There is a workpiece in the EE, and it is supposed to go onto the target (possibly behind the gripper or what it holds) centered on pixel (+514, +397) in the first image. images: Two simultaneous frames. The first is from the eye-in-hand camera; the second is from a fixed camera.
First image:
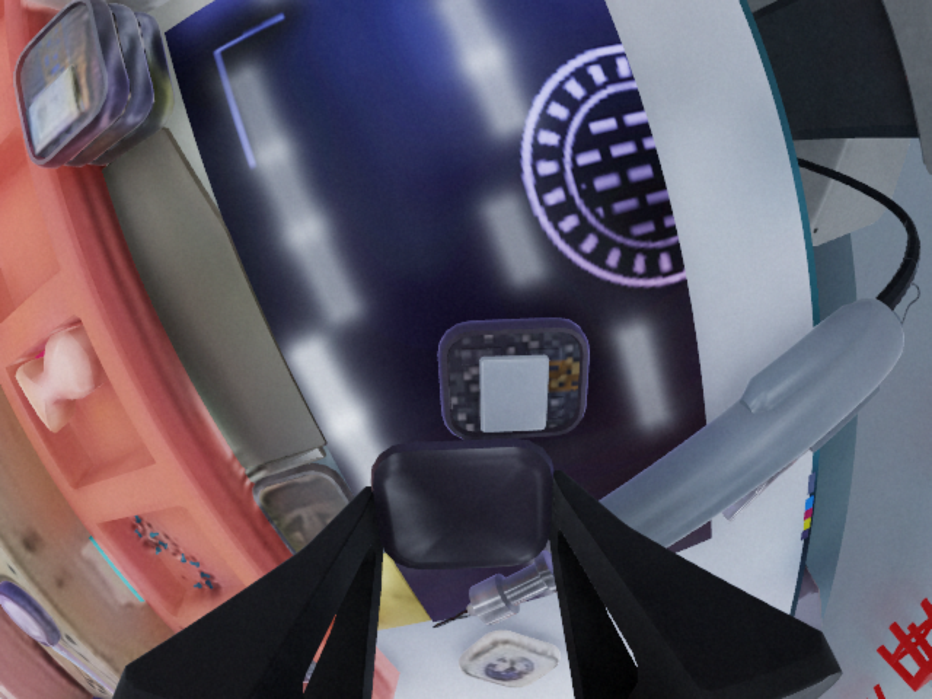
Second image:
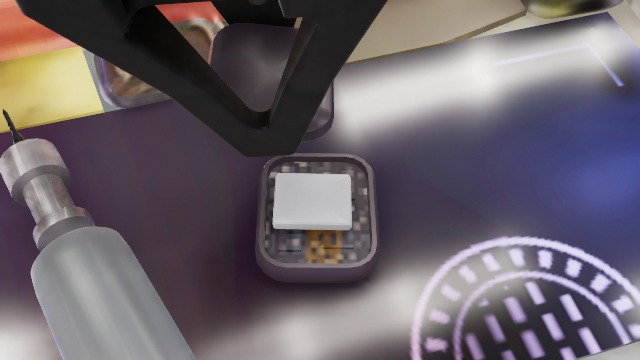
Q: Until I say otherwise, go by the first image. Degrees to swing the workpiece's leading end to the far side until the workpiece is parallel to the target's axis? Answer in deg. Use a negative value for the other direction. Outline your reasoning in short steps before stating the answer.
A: If it were straight, the workpiece would be seen about 39° from end-on
It's seen about 33° from end-on
Its rear end leans 39 - 33 = 6° to the near side, so its leading end points to the far side
Answer: -6

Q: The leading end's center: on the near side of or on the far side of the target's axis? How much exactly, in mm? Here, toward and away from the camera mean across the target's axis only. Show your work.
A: The first image: leading end at [463, 506], target at [514, 397]
The second image: leading end at [270, 82], target at [312, 197]
Let g be the gap along the axis, d the offset away from the first image's camera, and s the offset to the right in the first image
s ≈ -17.1 mm
In the first image it looks 22.4 mm out along the axis: 0.44 g + 0.89 d + 0.13 s = 22.4
In the second image it looks 32.2 mm out along the axis: 0.58 g - 0.09 d - 0.81 s = 32.2
Solving: g = 33.4 mm, d = 11.2 mm
Answer: Far side, 11.2 mm

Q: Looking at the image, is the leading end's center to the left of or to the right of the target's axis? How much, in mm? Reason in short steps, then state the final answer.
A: Leading end at [463, 506], target at [514, 397]
Gap along the axis ≈ 33.6 mm
Pushed straight on, it lands at [461, 436]
Its miss has a component of 57.7 px left
Scale that way ≈ 3.38 px/mm
Offset = 57.7 / 3.38 = 17.1 mm
Answer: Left, 17.1 mm
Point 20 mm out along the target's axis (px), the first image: [523, 430]
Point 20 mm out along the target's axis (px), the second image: [313, 157]
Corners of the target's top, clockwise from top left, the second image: [275, 170], [351, 172], [352, 226], [271, 224]
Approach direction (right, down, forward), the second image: [-0.02, 0.60, 0.80]
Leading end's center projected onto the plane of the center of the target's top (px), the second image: [274, 157]

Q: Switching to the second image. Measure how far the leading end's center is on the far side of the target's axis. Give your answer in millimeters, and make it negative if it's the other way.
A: 16.4

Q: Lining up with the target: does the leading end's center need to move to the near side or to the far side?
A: Near side
